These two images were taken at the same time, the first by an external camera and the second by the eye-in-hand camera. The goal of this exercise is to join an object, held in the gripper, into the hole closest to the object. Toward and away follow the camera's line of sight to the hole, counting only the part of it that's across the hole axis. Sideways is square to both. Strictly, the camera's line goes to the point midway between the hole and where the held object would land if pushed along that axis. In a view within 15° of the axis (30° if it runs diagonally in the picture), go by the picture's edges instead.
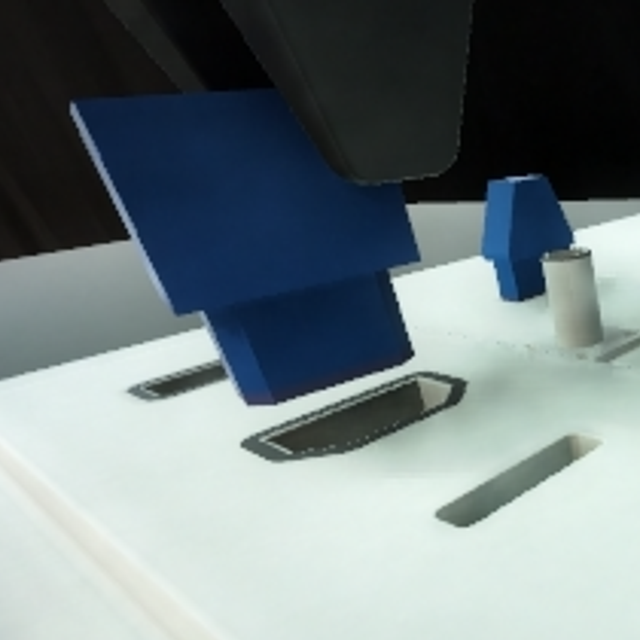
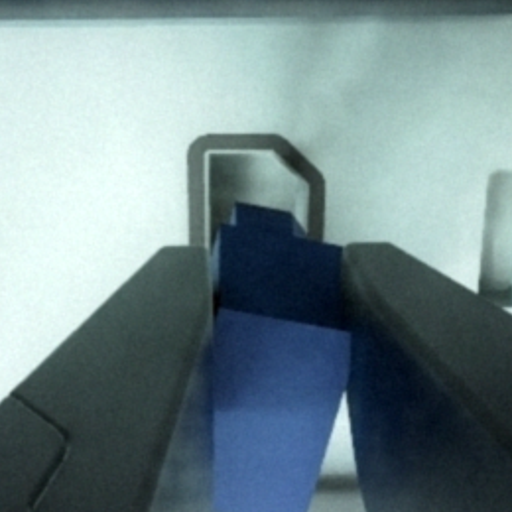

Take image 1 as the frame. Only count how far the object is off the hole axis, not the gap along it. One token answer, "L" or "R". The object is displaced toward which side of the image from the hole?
L
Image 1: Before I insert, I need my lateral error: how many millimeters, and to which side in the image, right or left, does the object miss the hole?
2.5 mm, left
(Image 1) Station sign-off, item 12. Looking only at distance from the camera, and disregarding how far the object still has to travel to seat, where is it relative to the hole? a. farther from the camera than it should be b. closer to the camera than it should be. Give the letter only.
b
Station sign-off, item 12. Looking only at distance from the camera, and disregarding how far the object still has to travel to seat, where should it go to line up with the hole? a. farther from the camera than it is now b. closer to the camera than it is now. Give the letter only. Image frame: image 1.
a
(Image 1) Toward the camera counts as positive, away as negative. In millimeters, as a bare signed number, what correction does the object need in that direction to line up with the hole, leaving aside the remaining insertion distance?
-0.9
